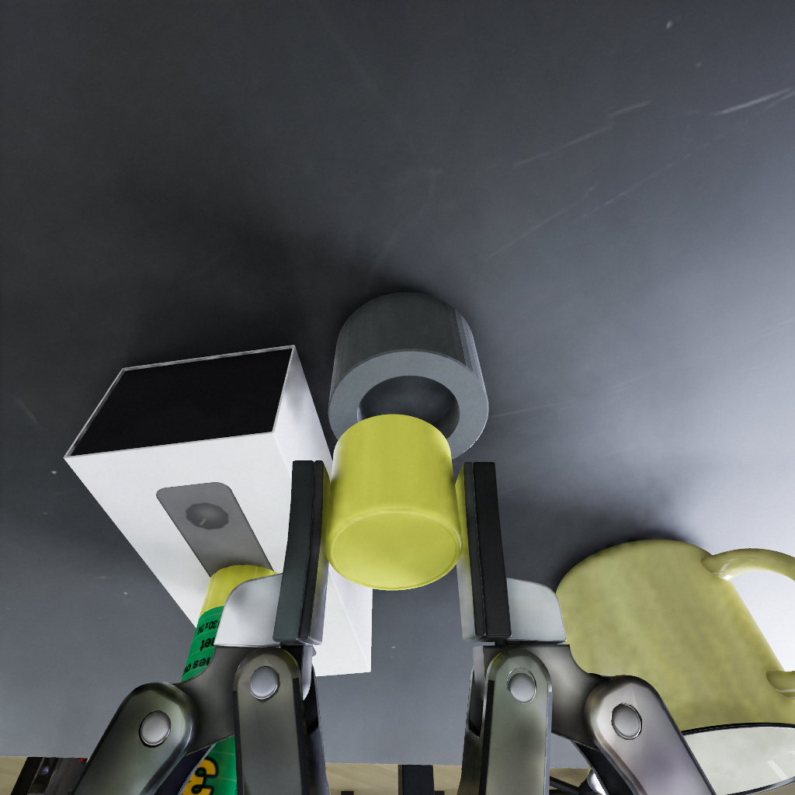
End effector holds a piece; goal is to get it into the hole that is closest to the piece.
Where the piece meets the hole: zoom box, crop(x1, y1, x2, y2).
crop(170, 310, 560, 700)
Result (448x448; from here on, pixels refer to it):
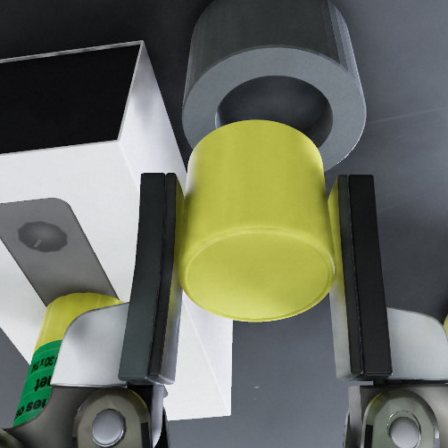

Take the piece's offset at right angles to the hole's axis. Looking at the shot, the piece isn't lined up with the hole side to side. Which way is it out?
Left

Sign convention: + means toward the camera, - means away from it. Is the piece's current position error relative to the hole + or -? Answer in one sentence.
The error is +.

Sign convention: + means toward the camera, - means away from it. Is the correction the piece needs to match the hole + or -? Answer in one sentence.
The correction is -.

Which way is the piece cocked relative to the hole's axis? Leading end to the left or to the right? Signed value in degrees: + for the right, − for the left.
0

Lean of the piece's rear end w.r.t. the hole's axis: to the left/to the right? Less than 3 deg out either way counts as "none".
none

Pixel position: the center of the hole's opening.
(274, 122)

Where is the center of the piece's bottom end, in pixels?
(255, 170)

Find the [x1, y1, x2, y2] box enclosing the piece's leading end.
[188, 119, 322, 215]

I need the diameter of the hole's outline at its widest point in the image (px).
118 px

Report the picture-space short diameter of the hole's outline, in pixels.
88 px

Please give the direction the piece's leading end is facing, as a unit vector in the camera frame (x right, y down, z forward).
[-0.02, -0.61, 0.79]

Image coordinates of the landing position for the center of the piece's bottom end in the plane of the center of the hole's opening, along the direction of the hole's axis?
(254, 98)

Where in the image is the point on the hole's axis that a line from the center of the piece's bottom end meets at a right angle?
(277, 195)
